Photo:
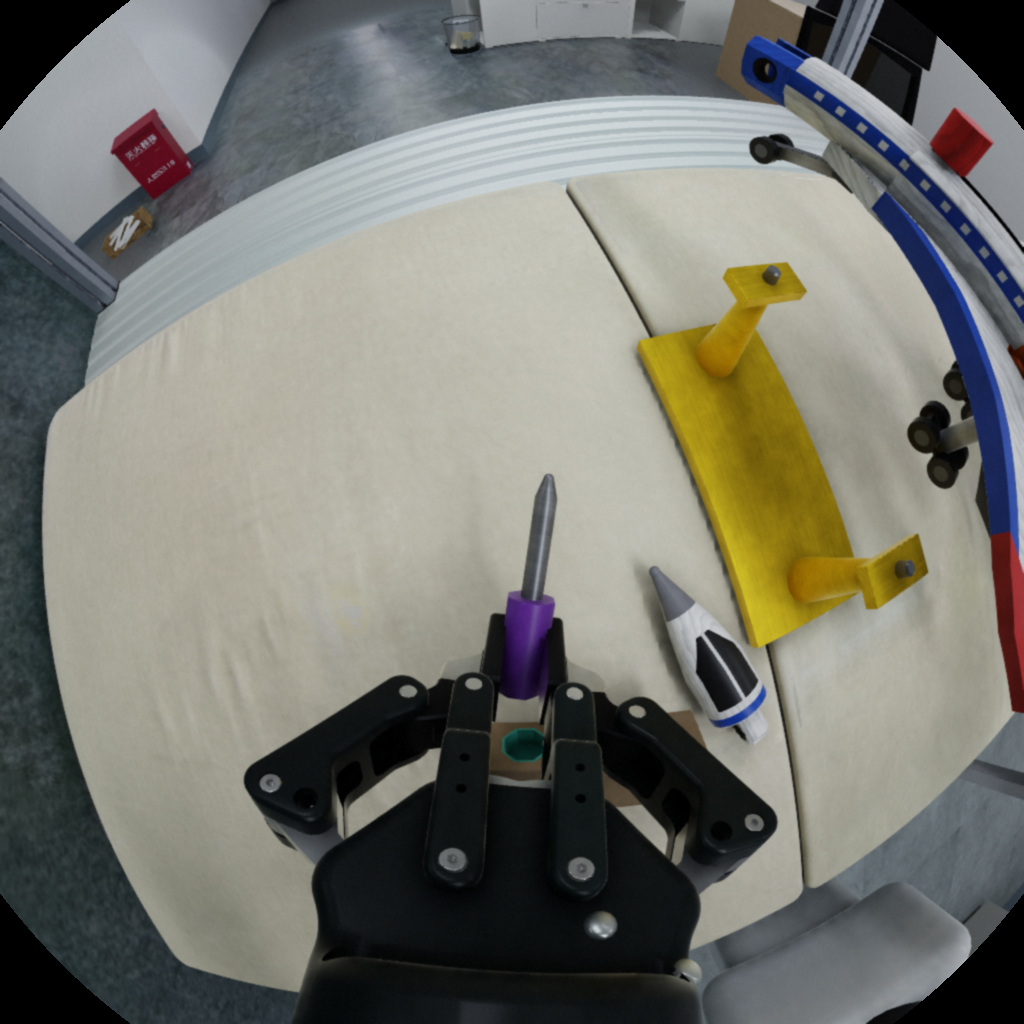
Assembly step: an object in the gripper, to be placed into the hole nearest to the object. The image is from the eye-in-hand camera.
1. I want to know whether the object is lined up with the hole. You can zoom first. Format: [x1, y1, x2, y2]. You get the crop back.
[390, 500, 680, 790]
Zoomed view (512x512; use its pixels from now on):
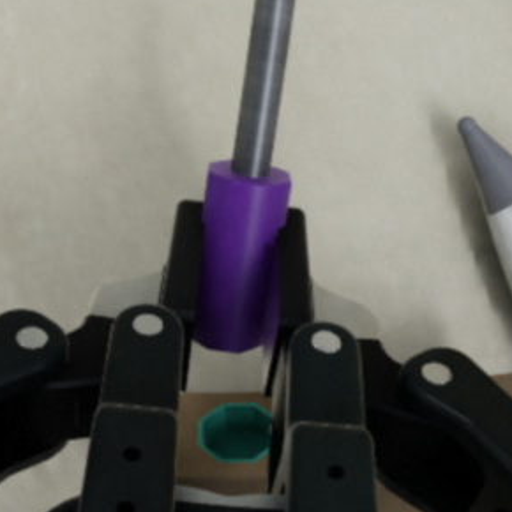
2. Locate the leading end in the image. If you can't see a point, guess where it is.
(224, 333)
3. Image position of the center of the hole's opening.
(238, 431)
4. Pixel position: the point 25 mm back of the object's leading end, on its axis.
(241, 229)
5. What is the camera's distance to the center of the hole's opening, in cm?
20.2 cm
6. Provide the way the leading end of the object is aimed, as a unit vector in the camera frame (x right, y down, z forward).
[-0.13, 0.99, 0.09]
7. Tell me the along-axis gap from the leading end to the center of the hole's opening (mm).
36.7
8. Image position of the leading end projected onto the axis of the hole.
(233, 326)
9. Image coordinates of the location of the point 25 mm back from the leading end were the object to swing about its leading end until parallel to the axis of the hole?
(219, 242)
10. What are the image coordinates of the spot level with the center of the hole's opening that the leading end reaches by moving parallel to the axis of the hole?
(230, 439)
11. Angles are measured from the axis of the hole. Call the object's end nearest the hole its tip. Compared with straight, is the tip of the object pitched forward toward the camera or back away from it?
The tip is pitched forward toward the camera.
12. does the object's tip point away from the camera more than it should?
no
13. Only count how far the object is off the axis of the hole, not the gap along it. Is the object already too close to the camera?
Yes
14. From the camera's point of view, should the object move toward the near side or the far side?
Toward the far side.
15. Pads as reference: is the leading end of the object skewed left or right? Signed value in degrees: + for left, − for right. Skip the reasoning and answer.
+1
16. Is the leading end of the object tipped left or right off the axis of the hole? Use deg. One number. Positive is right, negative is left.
-11
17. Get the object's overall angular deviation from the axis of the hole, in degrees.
17
